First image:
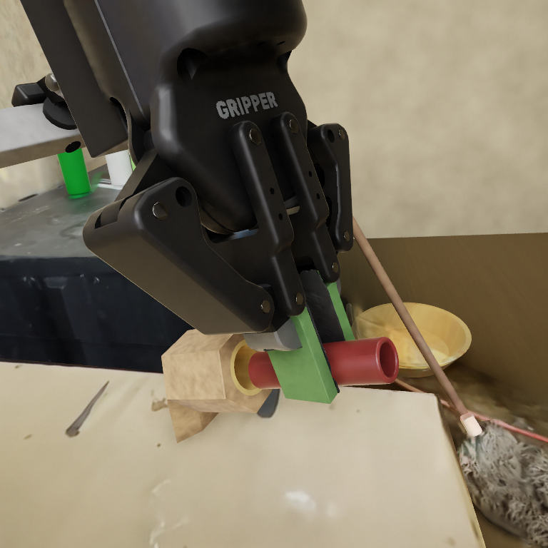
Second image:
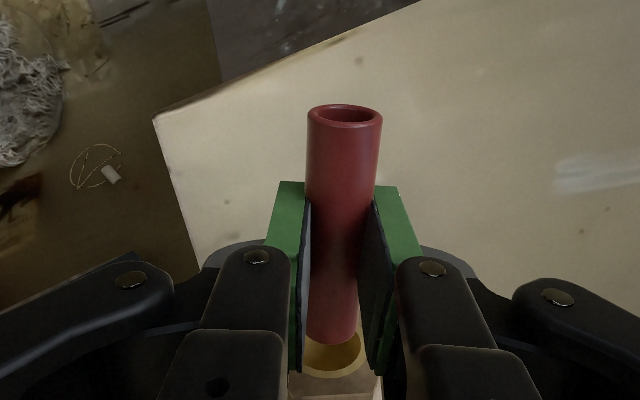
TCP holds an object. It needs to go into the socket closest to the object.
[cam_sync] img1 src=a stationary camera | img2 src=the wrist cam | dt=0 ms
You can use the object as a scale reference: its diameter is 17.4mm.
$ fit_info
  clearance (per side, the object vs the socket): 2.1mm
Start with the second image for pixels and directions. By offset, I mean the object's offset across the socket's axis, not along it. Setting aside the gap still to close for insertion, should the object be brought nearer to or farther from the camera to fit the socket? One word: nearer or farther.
nearer
